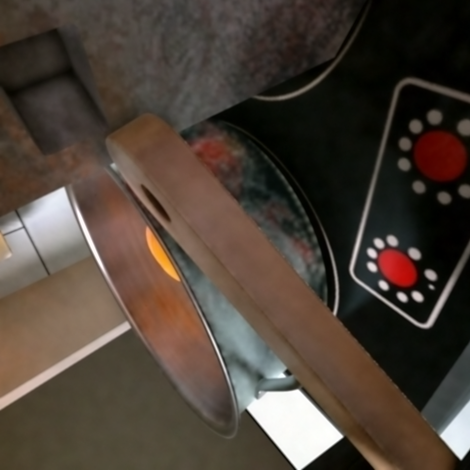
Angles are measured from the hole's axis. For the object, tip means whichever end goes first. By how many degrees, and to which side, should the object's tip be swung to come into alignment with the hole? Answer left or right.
7.8 degrees, right

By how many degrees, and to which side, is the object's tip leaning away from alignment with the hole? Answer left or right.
7.8 degrees, left

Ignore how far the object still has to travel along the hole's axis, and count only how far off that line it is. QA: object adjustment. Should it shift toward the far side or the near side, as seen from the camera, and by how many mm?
Near side, 12.1 mm

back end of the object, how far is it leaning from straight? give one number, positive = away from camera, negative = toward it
+2.8°

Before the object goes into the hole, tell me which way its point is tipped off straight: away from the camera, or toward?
Toward

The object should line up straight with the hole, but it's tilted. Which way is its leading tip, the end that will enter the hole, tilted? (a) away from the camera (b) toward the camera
b

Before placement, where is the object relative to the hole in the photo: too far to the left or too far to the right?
It's too far to the right.

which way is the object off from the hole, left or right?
right

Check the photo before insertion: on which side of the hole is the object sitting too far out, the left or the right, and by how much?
The right, 5.6 mm
